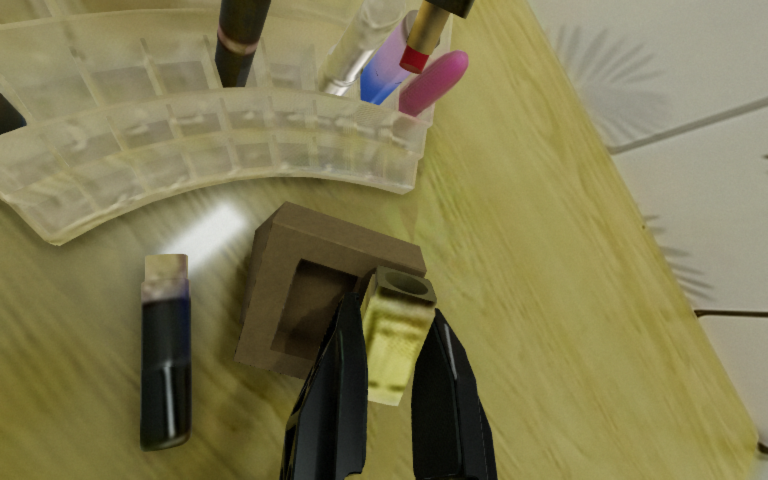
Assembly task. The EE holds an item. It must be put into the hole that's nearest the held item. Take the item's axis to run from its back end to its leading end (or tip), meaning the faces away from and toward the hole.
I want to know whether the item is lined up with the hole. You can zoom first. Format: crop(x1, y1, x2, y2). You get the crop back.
crop(140, 40, 580, 480)
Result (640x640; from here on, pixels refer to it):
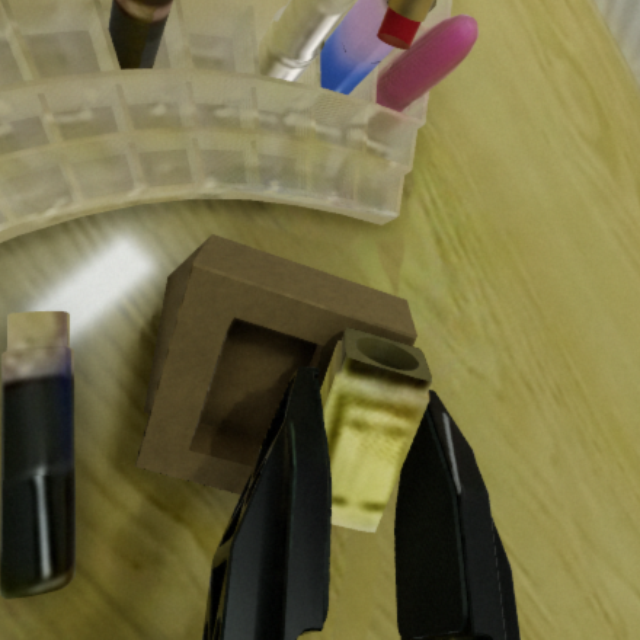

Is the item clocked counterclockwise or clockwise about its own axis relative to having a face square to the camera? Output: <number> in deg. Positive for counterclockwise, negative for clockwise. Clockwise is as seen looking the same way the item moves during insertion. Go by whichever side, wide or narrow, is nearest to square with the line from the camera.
-24

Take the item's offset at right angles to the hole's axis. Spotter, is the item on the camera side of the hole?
Yes

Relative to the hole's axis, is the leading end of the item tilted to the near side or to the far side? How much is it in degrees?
far side, 6 degrees

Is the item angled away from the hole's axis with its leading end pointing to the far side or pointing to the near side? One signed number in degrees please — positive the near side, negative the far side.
-6

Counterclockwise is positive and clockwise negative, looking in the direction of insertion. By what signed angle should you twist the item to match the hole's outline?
-2°

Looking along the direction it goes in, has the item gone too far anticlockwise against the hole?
Yes
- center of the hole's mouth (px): [253, 400]
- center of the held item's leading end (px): [357, 406]
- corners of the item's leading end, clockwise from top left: [342, 324], [423, 349], [371, 480], [294, 460]
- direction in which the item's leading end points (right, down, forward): [-0.05, -0.29, 0.96]
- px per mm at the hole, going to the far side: 3.2
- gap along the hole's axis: 4.2 mm
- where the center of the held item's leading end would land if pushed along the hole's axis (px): [357, 397]
